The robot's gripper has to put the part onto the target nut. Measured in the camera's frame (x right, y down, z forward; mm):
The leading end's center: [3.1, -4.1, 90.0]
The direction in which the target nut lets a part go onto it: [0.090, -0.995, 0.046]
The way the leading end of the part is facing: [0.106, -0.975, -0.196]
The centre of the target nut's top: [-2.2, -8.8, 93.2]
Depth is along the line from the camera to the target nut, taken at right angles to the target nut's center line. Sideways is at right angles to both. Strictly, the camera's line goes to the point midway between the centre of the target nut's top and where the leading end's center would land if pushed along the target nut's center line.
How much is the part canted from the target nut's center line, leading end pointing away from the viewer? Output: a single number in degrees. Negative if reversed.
-13.9
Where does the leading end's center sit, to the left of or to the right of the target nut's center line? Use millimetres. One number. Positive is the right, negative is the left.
+5.7
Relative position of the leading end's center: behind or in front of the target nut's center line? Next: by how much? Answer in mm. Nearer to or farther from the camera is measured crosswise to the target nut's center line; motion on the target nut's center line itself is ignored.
In front, 3.0 mm
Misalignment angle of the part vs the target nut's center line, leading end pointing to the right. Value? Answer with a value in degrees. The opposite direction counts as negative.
+1.0
